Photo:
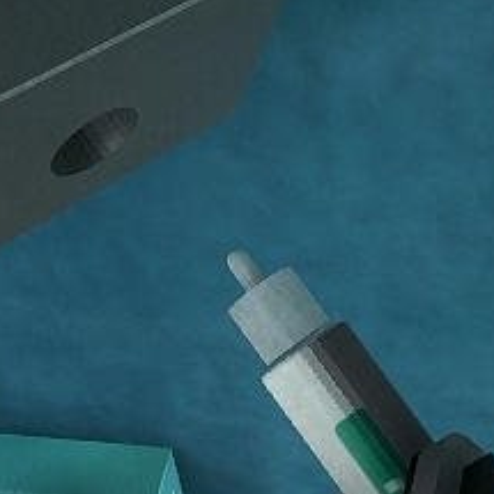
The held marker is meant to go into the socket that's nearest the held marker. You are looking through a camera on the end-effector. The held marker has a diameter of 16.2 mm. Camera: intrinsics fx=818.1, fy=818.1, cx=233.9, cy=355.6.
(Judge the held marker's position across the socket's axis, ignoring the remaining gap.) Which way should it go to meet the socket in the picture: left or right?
Left
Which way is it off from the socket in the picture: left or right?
Right
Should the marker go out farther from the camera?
Yes
